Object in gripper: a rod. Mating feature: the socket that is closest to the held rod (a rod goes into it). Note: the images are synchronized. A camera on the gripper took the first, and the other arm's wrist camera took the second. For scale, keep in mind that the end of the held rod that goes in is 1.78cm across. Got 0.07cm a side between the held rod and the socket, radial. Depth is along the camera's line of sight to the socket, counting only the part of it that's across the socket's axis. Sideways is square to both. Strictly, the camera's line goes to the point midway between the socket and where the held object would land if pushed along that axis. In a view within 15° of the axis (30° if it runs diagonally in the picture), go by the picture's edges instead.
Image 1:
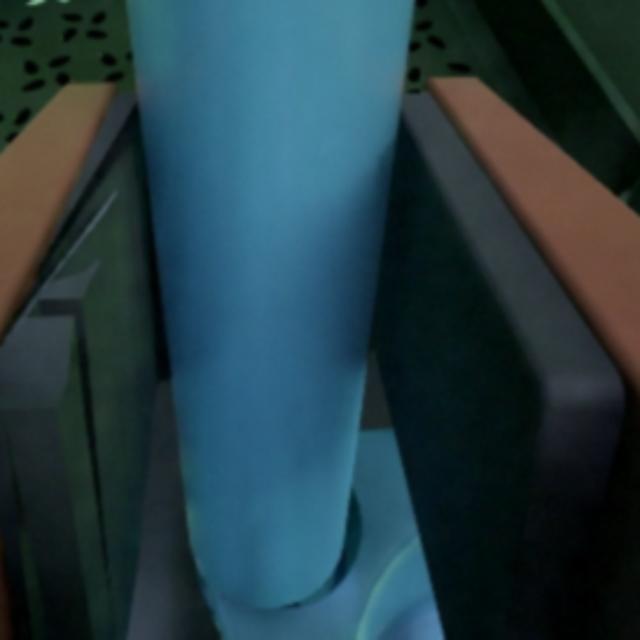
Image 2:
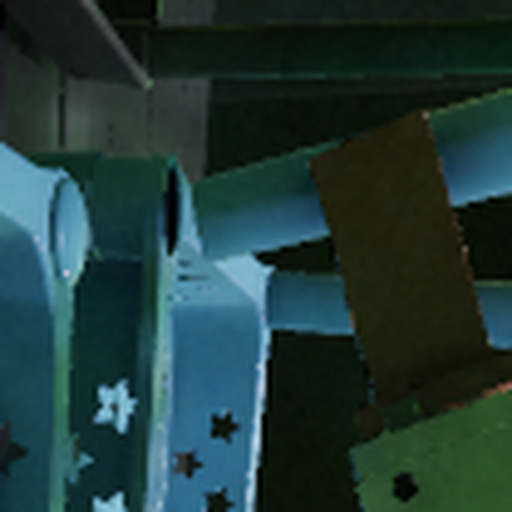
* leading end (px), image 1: (266, 535)
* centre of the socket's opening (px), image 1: (283, 519)
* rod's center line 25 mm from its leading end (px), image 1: (267, 386)
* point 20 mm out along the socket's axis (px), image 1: (290, 459)
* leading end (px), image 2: (196, 224)
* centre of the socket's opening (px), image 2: (172, 209)
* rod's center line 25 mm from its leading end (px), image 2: (298, 197)
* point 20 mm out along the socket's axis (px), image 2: (252, 213)
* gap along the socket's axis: 7.0 mm
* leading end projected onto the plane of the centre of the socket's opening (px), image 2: (168, 223)
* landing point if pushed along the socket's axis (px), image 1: (265, 552)
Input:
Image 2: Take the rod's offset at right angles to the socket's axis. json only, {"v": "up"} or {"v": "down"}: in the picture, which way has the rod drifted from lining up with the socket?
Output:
{"v": "down"}
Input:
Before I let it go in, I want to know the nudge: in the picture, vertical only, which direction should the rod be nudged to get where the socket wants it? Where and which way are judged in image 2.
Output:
Up
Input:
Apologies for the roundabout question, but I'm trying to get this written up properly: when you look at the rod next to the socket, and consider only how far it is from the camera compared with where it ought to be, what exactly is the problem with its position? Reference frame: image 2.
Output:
It's too close to the camera
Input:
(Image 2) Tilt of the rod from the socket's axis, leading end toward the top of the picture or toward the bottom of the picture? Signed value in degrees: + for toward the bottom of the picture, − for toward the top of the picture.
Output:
15
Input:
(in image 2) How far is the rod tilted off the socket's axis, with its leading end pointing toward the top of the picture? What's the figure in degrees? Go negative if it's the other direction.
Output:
-15
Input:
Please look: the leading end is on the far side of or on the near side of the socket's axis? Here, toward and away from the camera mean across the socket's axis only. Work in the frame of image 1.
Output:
near side
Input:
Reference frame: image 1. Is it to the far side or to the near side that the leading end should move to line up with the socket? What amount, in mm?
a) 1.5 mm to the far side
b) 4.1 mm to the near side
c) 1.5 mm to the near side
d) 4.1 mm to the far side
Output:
d
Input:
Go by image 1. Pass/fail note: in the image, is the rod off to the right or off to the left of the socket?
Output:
Off to the left
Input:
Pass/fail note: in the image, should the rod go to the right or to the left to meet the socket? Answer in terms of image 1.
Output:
To the right
